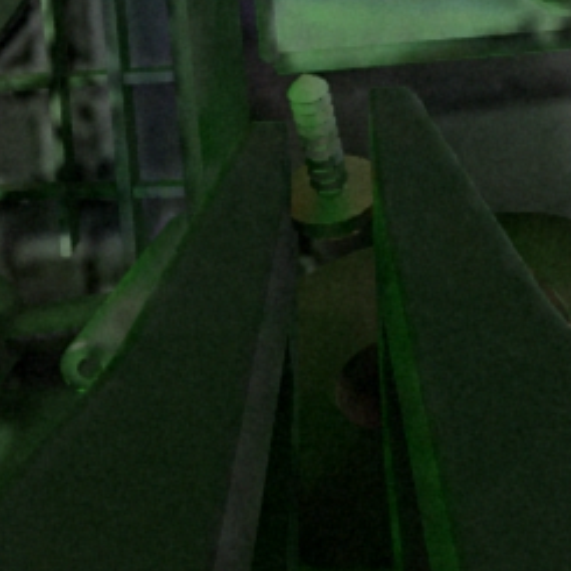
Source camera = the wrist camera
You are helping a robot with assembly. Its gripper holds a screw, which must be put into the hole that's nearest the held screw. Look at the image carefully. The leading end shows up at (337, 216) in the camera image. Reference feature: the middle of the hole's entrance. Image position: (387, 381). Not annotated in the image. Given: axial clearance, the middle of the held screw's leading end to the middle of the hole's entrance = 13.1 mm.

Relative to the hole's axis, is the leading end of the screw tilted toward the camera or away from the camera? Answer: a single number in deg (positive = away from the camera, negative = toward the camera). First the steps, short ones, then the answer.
If it were straight, the screw would be seen about 51° from end-on
It's seen about 51° from end-on
Its rear end leans 51 - 51 = 0°
So: 0

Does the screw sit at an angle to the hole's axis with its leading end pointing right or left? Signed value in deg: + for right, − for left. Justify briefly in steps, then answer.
Leading end at (337, 216)
10 mm back along its center line: (312, 107)
If it were straight, that would be at (300, 112)
The difference has a component of 12.7 px right
At about 13.71 px/mm, that's 12.7 / 13.71 = 0.9 mm
Its rear end leans asin(0.9 / 10) = 5° that way, so its leading end points left
So: -5

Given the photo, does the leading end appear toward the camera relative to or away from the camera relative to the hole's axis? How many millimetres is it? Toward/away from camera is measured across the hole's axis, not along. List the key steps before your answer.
Leading end at (337, 216), hole at (387, 381)
Gap along the axis ≈ 13.1 mm
Pushed straight in, it lands at (382, 341)
Its miss has a component of 38.7 px away from the camera
Scale that way ≈ 9.73 px/mm
Offset = 38.7 / 9.73 = 4.0 mm
So: 4.0 mm away

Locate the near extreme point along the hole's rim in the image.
(402, 423)

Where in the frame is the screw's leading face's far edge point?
(326, 185)

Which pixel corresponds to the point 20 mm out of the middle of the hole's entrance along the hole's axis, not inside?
(315, 180)
